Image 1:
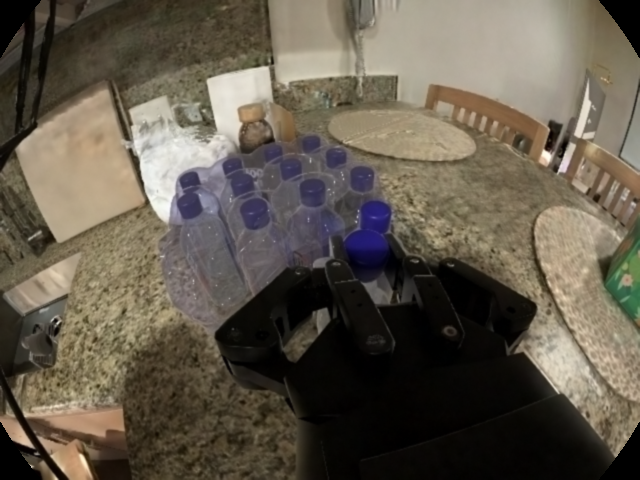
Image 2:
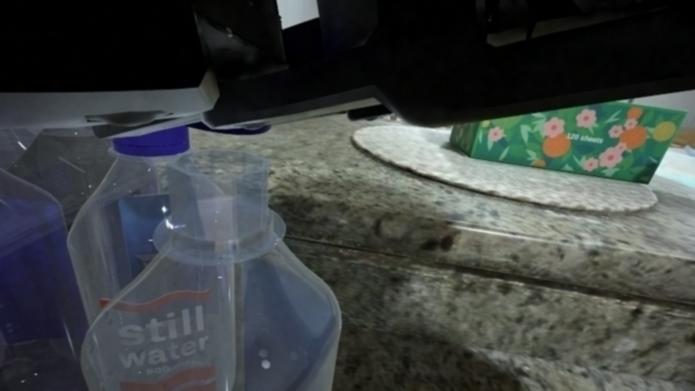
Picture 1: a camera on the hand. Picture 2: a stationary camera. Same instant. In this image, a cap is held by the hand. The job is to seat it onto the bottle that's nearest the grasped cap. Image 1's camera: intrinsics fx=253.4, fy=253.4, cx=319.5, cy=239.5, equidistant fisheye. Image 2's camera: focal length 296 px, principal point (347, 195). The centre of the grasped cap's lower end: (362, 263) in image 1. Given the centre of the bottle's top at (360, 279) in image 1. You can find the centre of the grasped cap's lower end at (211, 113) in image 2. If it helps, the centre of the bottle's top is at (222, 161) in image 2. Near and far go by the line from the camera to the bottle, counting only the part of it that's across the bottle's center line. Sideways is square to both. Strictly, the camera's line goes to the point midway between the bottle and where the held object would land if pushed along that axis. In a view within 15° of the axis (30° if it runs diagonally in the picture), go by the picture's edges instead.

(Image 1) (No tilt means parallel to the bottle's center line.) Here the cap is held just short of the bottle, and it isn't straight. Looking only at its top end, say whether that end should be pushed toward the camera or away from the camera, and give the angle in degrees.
Away from the camera, 9°

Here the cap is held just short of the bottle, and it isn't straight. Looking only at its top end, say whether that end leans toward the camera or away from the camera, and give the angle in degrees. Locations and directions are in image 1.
Toward the camera, 9°

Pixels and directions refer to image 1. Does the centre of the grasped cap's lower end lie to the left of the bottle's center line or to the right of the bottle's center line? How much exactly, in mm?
0 mm

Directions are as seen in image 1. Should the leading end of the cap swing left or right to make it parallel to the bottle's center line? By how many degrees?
Right, 5 deg

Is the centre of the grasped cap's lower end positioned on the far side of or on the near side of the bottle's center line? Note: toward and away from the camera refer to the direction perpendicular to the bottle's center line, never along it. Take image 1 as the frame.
Far side

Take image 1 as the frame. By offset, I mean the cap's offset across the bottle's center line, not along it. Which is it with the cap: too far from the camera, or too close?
Too far from the camera, 5 mm.
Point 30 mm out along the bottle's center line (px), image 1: (363, 248)
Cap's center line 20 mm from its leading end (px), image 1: (367, 245)
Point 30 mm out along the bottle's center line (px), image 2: (217, 24)
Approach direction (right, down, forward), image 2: [-0.13, 0.92, 0.38]
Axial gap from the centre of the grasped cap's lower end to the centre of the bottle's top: 11 mm
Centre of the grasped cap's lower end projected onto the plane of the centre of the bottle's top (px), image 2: (212, 155)
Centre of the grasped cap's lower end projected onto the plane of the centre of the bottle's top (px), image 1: (361, 273)

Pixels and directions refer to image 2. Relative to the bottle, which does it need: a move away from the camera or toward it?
toward
